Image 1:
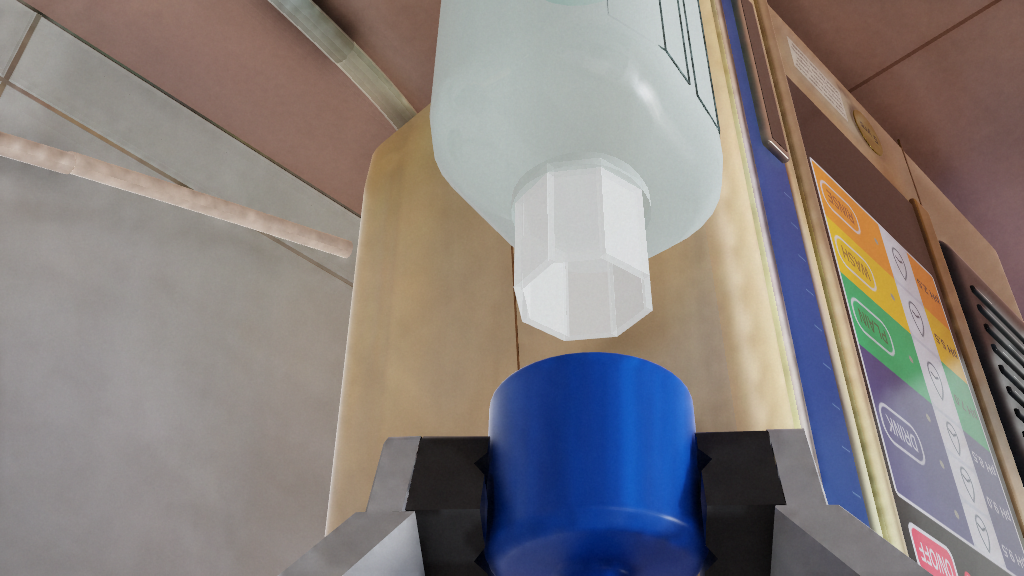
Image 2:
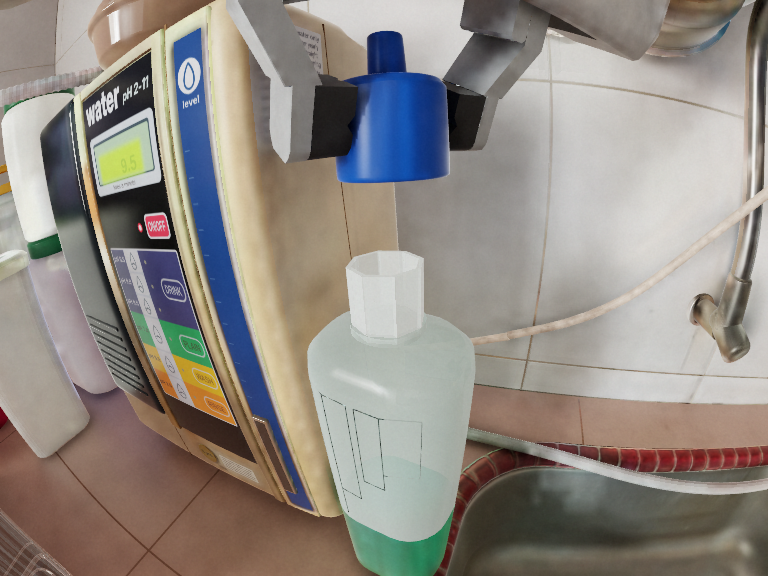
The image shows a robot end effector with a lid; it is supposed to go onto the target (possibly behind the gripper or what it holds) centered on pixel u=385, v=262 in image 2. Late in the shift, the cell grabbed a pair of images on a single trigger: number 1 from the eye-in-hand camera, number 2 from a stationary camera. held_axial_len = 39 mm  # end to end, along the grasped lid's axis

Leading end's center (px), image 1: [590, 406]
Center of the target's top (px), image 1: [584, 299]
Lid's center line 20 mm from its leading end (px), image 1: [595, 536]
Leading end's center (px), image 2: [393, 176]
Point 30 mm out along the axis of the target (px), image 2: [379, 160]
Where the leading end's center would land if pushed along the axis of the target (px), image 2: [397, 270]
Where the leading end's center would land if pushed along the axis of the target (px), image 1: [585, 268]

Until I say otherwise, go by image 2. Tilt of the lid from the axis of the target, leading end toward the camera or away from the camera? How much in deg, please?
Toward, 1°

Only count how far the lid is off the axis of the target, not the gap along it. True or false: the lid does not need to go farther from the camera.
False

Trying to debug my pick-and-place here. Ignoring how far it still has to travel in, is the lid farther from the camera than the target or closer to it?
Closer

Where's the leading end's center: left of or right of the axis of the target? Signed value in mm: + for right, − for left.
3.4

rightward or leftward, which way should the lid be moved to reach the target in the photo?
leftward
